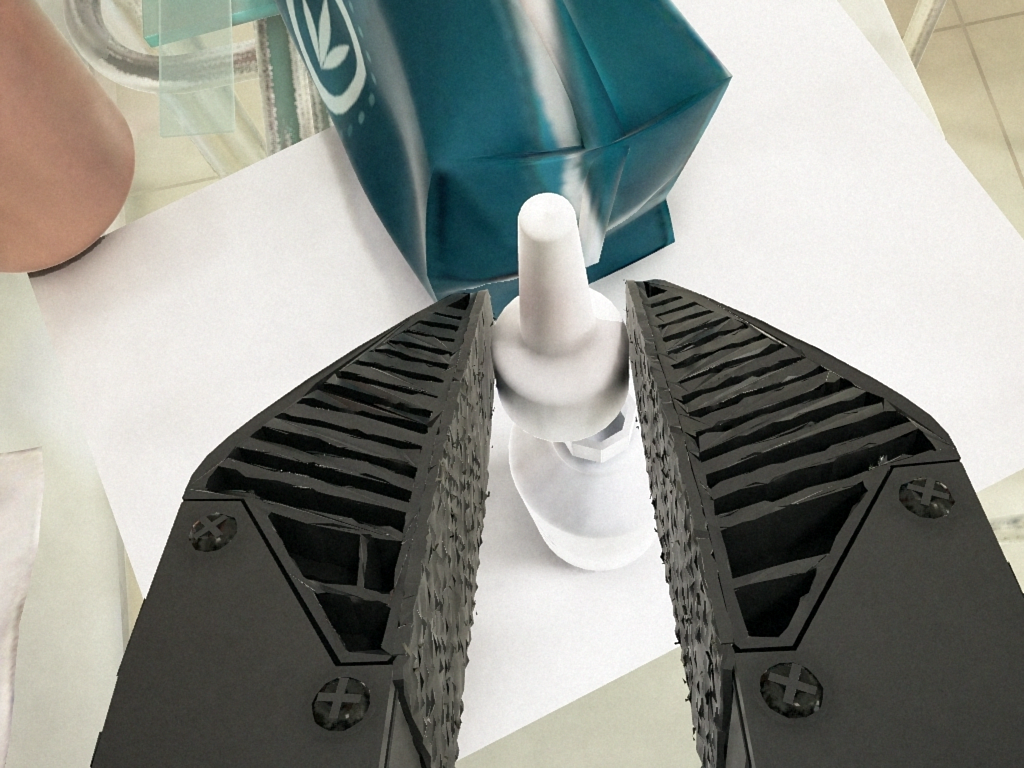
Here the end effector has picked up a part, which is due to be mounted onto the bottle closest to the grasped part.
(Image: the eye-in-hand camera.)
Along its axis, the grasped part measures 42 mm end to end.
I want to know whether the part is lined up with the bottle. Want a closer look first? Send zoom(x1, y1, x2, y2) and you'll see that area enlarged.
zoom(400, 150, 770, 520)
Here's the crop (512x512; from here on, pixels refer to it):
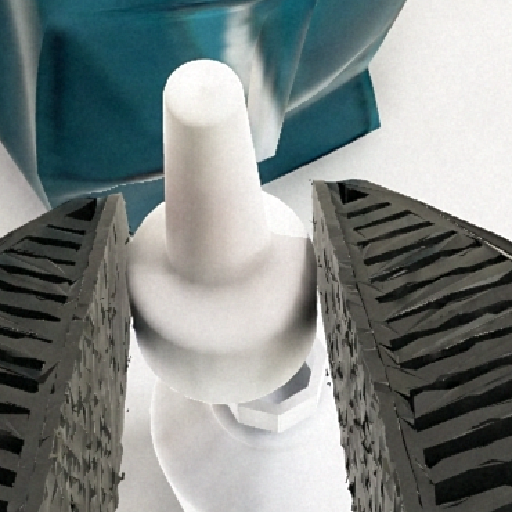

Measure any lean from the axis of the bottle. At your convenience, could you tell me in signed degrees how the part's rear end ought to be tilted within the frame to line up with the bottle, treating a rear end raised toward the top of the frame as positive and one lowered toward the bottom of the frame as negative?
-9°

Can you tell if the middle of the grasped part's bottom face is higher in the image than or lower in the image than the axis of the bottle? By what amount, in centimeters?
lower, 0.36 cm

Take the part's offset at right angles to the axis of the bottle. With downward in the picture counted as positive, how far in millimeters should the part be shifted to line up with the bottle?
-3.6 mm

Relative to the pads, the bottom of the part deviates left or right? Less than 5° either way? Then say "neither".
neither

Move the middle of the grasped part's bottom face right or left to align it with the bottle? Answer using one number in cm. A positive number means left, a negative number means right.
-0.47
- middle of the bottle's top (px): [270, 360]
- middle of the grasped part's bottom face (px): [225, 324]
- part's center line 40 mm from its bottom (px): [203, 103]

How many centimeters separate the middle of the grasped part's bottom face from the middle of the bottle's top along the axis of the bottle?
Unclear when looking along the axis: about 2.50 to 4.30 cm. A look from the side would help.
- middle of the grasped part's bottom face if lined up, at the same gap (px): [269, 290]
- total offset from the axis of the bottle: 0.60 cm
